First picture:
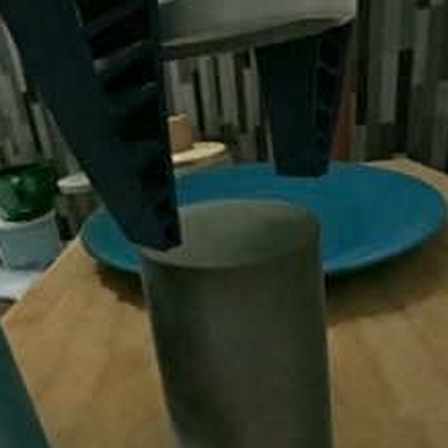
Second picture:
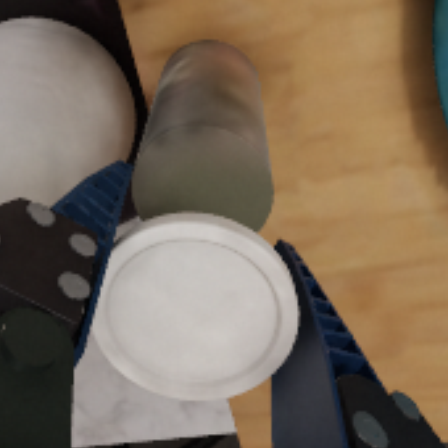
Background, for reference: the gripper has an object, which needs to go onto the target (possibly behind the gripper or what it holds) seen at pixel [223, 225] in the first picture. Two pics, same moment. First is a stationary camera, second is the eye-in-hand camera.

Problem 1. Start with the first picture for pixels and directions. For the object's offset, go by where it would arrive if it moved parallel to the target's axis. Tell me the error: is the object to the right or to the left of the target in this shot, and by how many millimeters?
To the right, 3.5 millimeters
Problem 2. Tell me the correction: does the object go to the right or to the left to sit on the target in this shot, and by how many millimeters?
To the left, 3.5 millimeters
